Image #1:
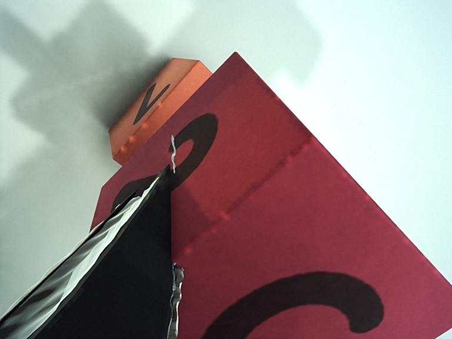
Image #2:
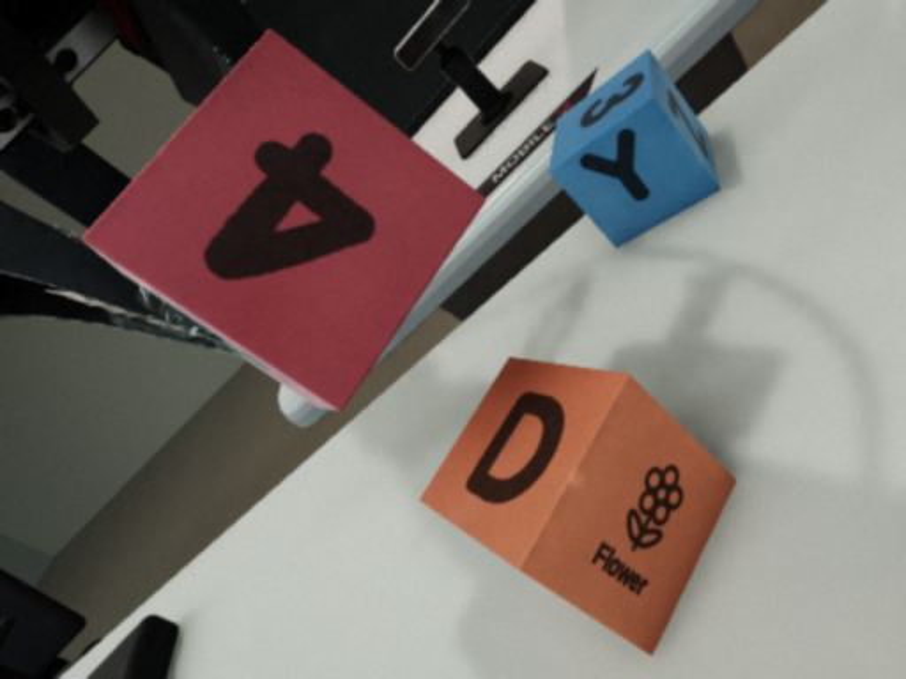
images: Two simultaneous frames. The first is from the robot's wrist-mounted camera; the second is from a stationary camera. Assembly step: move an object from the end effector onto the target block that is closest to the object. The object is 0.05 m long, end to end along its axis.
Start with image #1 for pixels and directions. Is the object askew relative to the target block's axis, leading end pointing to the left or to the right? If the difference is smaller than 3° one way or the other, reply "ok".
right

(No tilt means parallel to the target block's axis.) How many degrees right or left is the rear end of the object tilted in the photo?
10° left.

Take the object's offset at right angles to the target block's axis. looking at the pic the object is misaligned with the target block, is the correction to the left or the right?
to the right

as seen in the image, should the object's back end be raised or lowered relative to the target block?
it should be raised.

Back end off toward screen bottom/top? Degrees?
Toward screen bottom, 11°

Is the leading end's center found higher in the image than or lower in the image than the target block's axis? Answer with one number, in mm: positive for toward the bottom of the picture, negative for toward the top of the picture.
-3.8
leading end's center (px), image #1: (231, 179)
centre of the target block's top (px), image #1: (203, 150)
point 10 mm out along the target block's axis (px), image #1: (210, 157)
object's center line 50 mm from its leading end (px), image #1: (283, 336)
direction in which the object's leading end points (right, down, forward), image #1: [-0.16, -0.48, 0.86]
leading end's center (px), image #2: (393, 317)
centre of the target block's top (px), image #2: (512, 443)
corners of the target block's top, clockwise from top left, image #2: (508, 355), (630, 372), (518, 571), (417, 500)
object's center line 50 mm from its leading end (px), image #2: (199, 179)
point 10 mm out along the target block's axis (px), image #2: (486, 422)
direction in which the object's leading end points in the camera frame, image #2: [0.80, 0.58, 0.18]
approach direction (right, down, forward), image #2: [0.70, 0.59, 0.41]
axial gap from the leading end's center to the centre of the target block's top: 45.7 mm
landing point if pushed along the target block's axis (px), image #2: (523, 423)
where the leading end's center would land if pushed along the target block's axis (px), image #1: (191, 142)

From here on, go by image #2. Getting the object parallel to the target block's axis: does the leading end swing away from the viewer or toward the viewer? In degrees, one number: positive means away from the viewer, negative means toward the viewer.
14

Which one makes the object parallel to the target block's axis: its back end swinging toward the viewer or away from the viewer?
toward
